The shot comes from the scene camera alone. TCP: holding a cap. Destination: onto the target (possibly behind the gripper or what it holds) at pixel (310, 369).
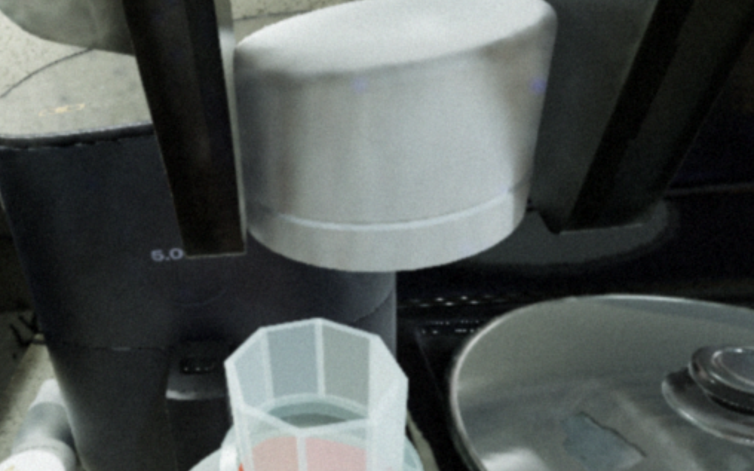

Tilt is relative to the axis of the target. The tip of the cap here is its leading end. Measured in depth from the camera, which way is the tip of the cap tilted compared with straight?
Away from the camera
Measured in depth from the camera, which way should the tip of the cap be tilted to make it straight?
Toward the camera
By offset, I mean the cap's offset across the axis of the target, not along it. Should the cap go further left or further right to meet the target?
left
